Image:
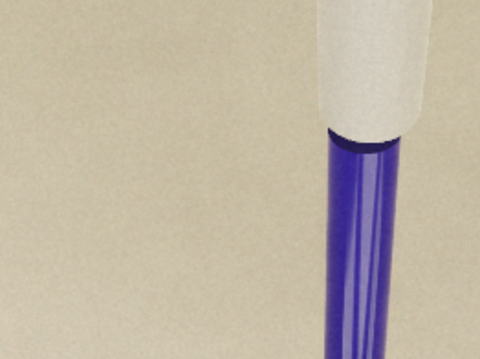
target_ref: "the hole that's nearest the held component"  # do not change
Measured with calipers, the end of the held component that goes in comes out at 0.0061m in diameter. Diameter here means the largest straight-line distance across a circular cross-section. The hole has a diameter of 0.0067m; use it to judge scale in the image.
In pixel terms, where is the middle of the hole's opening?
[369, 103]
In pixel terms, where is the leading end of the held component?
[364, 130]
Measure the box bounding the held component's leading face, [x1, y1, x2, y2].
[327, 107, 401, 153]
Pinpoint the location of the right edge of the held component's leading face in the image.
[401, 131]
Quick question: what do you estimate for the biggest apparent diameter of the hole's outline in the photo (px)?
86
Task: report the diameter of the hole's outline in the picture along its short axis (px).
63
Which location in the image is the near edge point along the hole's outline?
[368, 136]
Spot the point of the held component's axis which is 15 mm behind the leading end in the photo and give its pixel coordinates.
[358, 260]
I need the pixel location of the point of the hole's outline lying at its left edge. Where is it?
[327, 102]
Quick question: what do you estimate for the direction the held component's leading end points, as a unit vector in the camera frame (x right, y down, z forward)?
[0.00, -0.63, -0.77]
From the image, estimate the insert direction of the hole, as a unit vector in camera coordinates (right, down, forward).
[-0.01, -0.50, -0.87]
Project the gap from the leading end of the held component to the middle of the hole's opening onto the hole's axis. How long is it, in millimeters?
2 mm
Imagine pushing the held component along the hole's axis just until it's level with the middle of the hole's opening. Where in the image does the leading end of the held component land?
[365, 110]
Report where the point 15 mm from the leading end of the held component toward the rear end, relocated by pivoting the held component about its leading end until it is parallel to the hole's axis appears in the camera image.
[360, 241]
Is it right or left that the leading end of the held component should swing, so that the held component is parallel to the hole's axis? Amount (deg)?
0°
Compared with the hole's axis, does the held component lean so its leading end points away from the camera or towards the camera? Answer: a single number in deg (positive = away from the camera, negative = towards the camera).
9
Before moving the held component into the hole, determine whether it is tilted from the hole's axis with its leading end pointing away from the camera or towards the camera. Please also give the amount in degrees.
9° away
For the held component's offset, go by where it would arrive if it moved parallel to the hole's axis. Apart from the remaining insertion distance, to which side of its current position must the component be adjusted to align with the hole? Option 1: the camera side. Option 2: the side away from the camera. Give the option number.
2
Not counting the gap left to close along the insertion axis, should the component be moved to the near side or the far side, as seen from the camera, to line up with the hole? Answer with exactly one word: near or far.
far
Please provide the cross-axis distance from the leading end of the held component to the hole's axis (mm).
1
